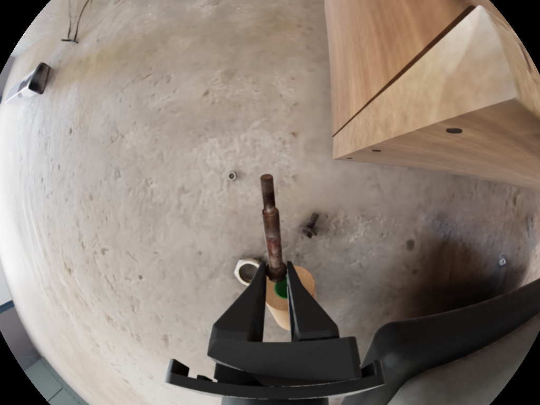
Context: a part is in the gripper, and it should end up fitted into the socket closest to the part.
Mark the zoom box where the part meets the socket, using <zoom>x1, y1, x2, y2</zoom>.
<zoom>220, 230, 320, 330</zoom>
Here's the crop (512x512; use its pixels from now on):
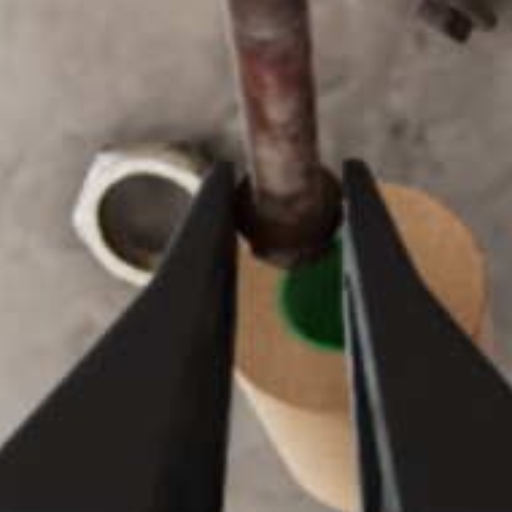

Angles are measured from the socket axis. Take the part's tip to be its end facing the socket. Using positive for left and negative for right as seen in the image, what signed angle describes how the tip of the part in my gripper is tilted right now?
7°

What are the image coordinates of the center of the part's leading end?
[292, 237]

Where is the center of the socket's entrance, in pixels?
[347, 290]

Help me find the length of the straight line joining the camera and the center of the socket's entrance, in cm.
18.8 cm

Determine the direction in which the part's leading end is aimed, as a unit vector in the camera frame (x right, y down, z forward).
[0.08, 0.80, 0.59]

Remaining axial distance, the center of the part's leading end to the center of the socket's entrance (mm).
21 mm

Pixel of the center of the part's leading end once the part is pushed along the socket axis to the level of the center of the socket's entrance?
[314, 298]

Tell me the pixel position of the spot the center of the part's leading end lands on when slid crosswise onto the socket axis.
[328, 228]
